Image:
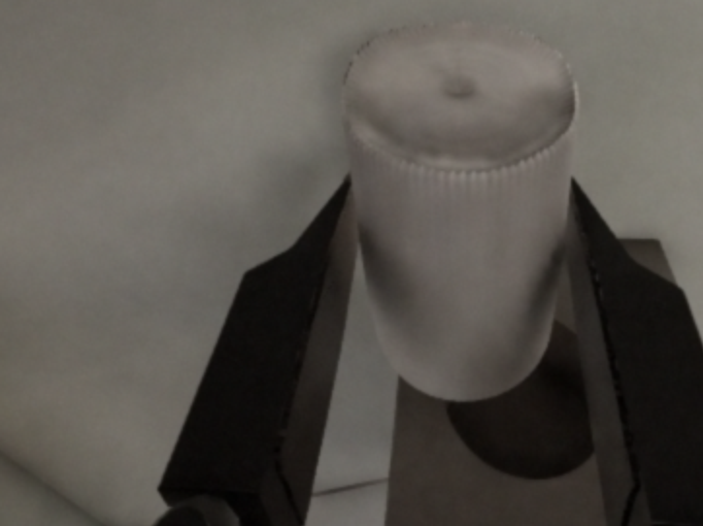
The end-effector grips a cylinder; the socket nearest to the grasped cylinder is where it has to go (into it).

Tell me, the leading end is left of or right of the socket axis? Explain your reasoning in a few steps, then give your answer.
Leading end at (461, 309), socket at (523, 383)
Gap along the axis ≈ 25.8 mm
Pushed straight in, it lands at (461, 382)
Its miss has a component of 62.5 px left
Scale that way ≈ 4.3 px/mm
Offset = 62.5 / 4.3 = 14.5 mm
Answer: Left
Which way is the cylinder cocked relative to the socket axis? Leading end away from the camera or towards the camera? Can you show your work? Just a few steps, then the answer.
Leading end at (461, 309)
50 mm back along its center line: (458, 142)
If it were straight, that would be at (461, 118)
The difference has a component of 22.5 px towards the camera
At about 3.55 px/mm, that's 22.5 / 3.55 = 6.3 mm
Its rear end leans asin(6.3 / 50) = 7° that way, so its leading end points away from the camera
Answer: Away
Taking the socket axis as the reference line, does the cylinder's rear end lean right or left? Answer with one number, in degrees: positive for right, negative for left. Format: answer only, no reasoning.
0
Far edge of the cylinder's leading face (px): (468, 235)
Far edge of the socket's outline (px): (523, 309)
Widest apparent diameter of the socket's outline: 180 px
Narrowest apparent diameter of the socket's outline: 156 px
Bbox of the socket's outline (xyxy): [441, 309, 609, 479]
